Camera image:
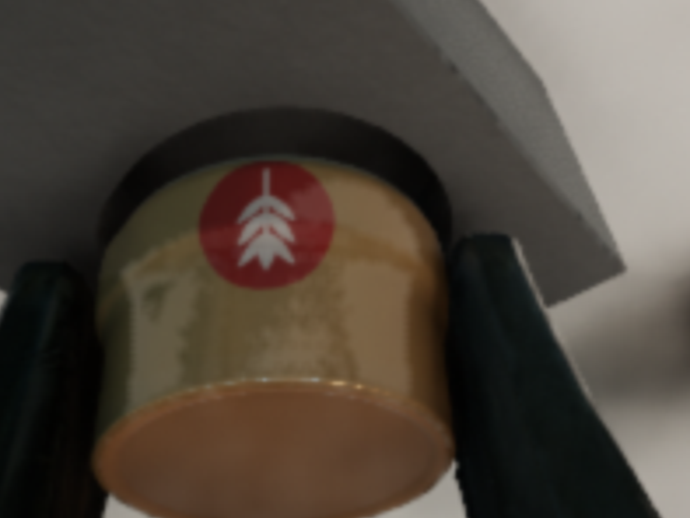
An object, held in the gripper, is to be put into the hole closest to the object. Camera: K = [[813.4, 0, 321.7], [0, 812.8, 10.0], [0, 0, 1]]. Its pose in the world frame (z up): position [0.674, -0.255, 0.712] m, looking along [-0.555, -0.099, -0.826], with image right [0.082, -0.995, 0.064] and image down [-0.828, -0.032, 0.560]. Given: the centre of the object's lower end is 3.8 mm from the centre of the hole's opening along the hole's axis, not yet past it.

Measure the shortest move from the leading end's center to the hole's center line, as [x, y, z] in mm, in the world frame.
[-1.6, -0.4, 0.0]

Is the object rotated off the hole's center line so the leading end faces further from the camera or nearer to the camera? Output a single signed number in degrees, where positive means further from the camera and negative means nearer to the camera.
-5

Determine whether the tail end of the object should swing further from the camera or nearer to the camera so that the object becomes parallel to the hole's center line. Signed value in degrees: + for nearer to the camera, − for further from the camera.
5

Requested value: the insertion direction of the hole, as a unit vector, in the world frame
[0.00, 0.00, -1.00]

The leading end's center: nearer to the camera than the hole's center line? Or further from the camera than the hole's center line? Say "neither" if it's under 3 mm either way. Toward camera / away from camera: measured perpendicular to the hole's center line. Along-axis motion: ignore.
neither

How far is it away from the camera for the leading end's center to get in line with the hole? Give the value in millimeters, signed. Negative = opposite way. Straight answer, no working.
2
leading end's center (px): (275, 260)
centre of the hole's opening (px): (278, 242)
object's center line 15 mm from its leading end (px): (275, 398)
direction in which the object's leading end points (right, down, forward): [-0.05, -0.63, 0.77]
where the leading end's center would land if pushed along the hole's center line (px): (274, 233)
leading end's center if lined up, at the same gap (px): (278, 270)
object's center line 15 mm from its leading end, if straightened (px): (277, 390)
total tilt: 5°
